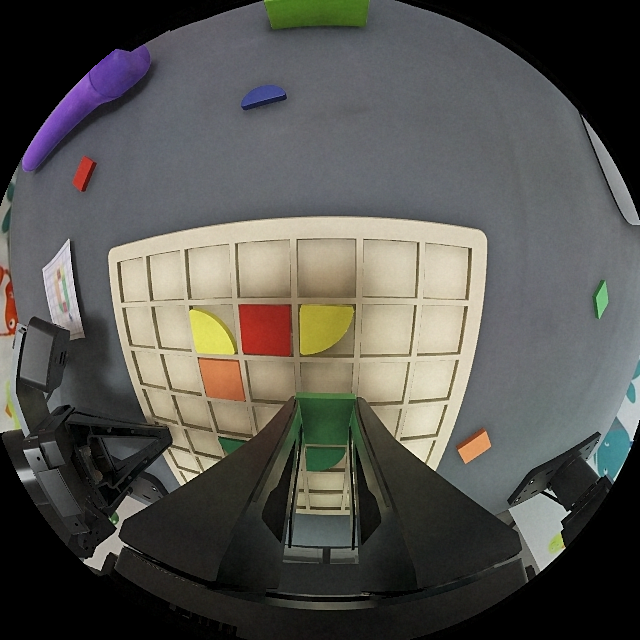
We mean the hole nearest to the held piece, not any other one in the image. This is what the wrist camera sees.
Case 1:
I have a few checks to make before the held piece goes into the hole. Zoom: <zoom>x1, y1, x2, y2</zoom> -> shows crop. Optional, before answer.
<zoom>260, 320, 390, 450</zoom>
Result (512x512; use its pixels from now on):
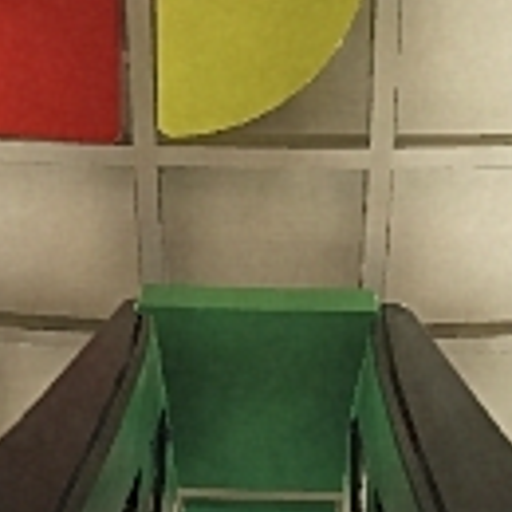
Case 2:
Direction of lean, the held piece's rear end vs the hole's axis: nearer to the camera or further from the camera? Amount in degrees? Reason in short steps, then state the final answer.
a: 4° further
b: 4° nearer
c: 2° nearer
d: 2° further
Leading end at (255, 381)
10 mm back along its center line: (254, 436)
If it were straight, that would be at (252, 440)
The difference has a component of 4.7 px nearer to the camera
At about 6.95 px/mm, that's 4.7 / 6.95 = 0.7 mm
Its rear end leans asin(0.7 / 10) = 4° that way, so its leading end points further from the camera
=> b
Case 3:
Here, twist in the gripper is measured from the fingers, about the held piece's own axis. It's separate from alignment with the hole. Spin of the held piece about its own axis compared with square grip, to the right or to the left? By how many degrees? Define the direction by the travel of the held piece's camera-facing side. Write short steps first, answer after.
Across its leading end, its midline runs from (143, 376) to (368, 382)
Square in the fingers, that would run from (143, 377) to (368, 382)
So it's rolled about 1° to the right
=> 1° right
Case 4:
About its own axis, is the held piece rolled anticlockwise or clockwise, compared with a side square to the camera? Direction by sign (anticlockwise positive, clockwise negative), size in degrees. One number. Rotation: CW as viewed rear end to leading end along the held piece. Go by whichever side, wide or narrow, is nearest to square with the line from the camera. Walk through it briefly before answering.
Across its leading end, its midline runs from (143, 376) to (368, 382)
Square to the camera, that would run from (143, 376) to (368, 383)
So it's rolled about 0°
=> 0
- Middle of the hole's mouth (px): (262, 258)
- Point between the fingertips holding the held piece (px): (256, 351)
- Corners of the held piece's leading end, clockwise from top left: (139, 281), (377, 286), (360, 466), (147, 460)
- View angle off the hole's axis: 31°
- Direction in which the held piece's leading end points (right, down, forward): [0.04, -0.20, 0.98]
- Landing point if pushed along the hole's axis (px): (261, 273)
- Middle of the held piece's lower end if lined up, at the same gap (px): (257, 365)
